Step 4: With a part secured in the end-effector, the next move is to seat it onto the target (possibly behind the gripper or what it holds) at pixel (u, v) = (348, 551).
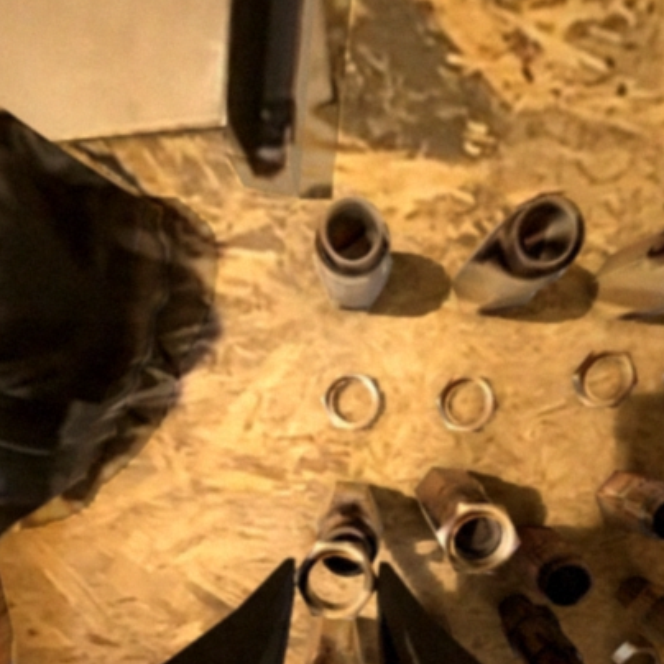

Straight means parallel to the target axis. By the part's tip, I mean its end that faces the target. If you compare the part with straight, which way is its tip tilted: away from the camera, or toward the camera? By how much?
Away from the camera, 5.5 degrees

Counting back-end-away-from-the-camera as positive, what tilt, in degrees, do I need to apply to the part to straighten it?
5.5 degrees

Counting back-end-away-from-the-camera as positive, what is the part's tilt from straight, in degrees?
-5.5 degrees

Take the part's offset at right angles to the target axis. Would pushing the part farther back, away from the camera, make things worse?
Yes

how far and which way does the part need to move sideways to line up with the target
4 mm right
